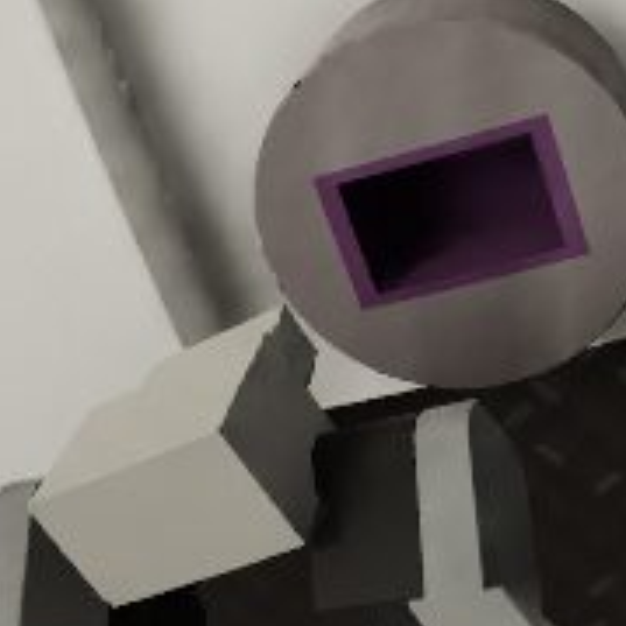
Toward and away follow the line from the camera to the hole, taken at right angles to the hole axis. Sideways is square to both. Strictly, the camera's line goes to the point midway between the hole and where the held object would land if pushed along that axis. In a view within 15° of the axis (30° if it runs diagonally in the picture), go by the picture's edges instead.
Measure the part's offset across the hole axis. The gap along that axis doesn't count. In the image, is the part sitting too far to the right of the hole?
No
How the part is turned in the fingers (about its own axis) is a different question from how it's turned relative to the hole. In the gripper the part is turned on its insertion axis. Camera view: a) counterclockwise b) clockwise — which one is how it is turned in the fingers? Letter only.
a
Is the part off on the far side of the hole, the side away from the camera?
Yes
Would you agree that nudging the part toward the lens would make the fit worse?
No
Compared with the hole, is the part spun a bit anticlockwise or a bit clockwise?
anticlockwise
